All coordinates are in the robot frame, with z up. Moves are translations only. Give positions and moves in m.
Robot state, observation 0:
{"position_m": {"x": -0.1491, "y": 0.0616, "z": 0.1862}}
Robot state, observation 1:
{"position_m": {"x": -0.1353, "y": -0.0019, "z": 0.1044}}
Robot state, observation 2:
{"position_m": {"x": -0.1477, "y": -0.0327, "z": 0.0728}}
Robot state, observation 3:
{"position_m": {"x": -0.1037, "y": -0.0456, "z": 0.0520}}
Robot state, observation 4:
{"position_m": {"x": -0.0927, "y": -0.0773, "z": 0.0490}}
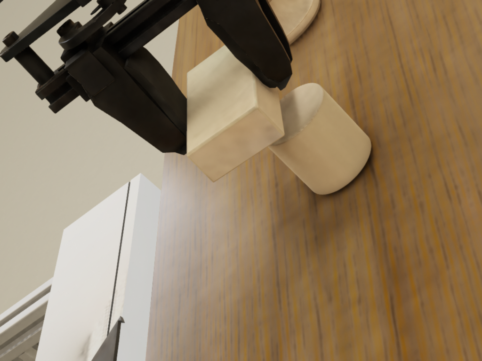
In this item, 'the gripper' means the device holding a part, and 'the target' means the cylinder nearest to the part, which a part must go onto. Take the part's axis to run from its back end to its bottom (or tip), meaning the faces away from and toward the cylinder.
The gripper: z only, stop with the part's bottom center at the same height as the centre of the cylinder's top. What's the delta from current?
{"x": 0.0000, "y": 0.0000, "z": -0.0142}
